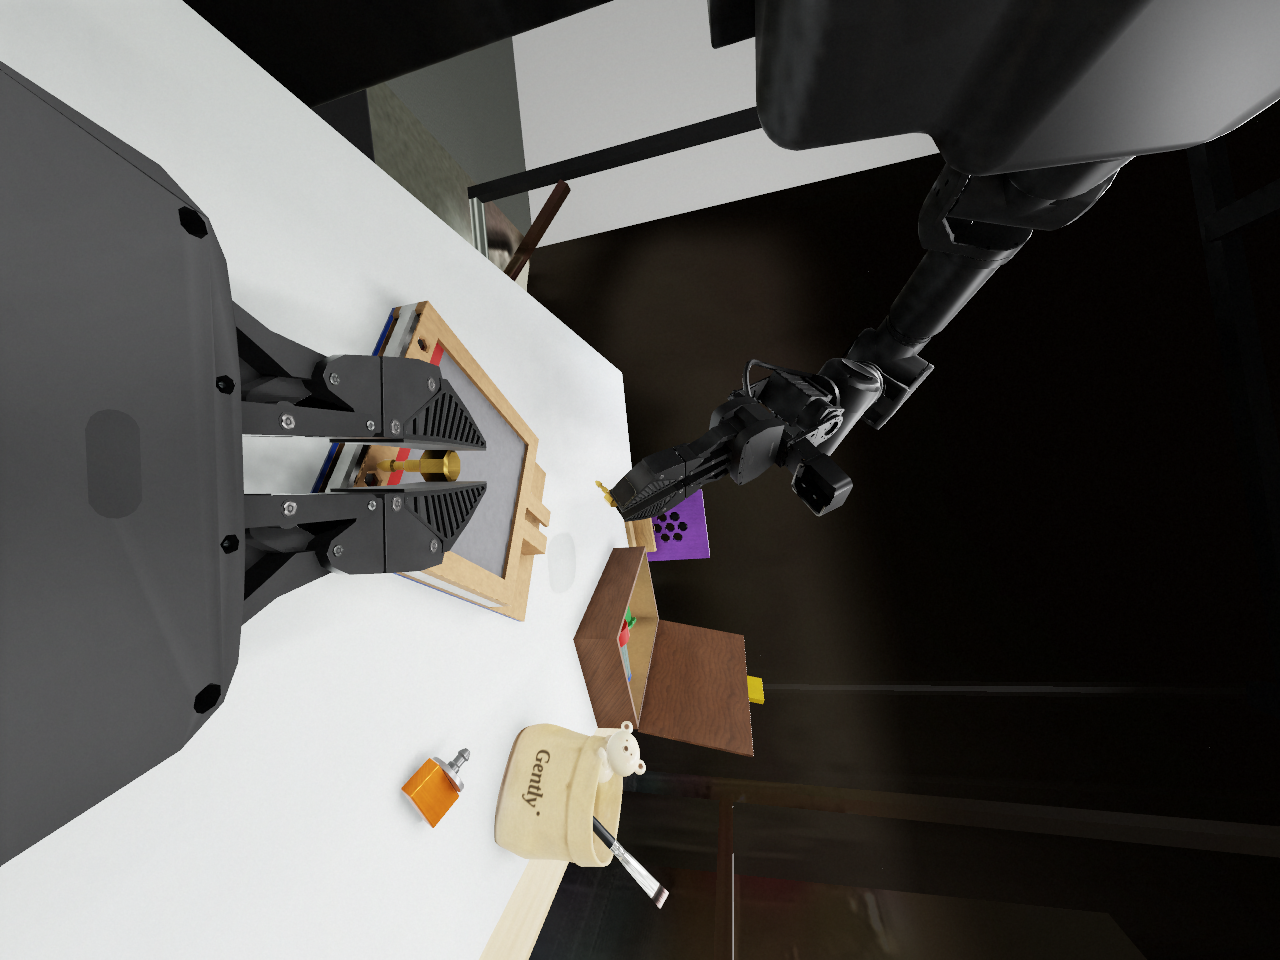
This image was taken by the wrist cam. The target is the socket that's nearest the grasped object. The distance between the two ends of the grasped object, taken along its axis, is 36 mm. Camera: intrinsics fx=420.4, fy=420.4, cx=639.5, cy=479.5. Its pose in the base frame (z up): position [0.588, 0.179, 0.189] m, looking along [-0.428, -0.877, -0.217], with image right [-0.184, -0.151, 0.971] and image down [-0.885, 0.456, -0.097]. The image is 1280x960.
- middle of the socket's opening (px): [373, 480]
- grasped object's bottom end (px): [377, 465]
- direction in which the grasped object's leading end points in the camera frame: [-1.00, 0.00, 0.03]
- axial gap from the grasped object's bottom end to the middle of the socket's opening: 1.1 mm
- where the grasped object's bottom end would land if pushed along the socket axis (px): [375, 465]
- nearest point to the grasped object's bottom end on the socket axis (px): [375, 480]
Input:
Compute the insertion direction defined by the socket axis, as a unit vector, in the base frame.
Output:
[0.00, 0.00, -1.00]
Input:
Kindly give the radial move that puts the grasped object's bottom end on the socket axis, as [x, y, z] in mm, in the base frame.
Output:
[-5.2, 4.9, 0.0]
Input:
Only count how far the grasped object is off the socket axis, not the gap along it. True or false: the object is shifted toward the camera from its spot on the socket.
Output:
False
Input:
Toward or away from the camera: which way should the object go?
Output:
Toward the camera
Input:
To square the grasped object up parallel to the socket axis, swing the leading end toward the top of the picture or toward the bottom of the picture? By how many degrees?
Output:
down, 7°
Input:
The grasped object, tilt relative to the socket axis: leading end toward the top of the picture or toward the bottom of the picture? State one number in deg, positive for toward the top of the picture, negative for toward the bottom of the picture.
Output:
7
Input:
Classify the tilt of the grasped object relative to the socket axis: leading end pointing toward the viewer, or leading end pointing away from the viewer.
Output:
toward
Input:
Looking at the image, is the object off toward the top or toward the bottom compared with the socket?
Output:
It's off toward the top of the image.
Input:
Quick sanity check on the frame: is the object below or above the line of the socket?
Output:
Above
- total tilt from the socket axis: 12°
